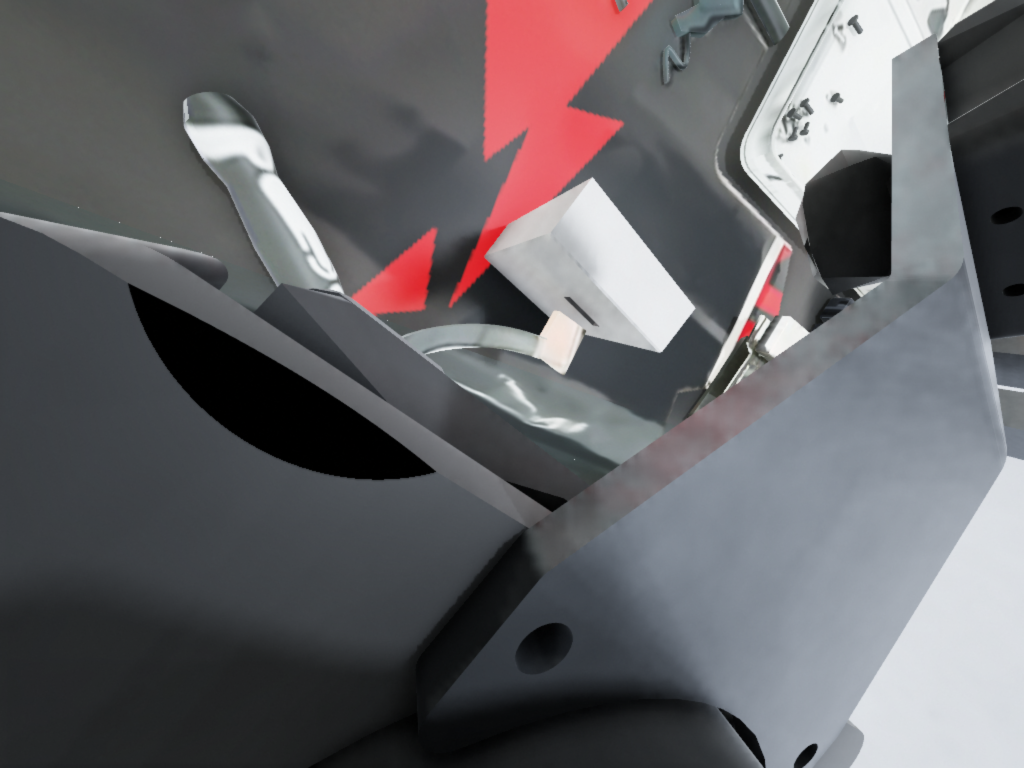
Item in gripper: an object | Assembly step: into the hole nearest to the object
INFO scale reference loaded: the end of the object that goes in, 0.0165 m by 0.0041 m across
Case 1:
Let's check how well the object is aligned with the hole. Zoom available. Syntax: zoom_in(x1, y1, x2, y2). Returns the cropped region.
zoom_in(440, 240, 660, 460)
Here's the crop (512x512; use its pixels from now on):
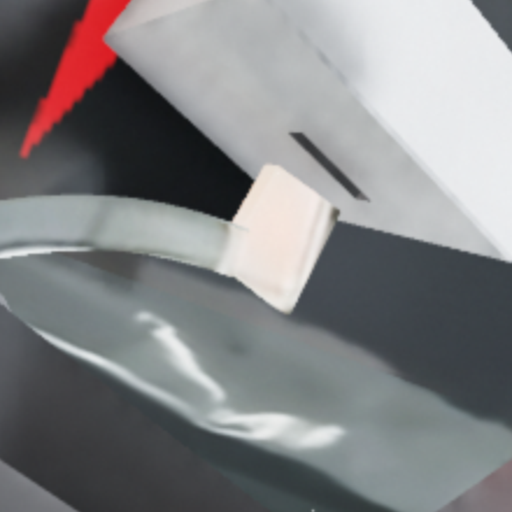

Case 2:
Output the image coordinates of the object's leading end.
(312, 187)

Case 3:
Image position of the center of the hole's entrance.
(330, 167)

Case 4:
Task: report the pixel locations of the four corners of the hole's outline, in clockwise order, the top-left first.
(286, 131), (302, 132), (372, 202), (355, 199)

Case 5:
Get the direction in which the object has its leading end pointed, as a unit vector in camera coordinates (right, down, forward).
[0.61, -0.79, -0.01]

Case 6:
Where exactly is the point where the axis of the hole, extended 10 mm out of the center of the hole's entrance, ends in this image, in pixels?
(293, 215)

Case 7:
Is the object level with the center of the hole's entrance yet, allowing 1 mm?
No

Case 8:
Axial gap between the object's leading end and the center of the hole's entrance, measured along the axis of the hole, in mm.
5.0 mm

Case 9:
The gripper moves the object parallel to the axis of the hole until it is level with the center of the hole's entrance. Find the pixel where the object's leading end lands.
(331, 163)
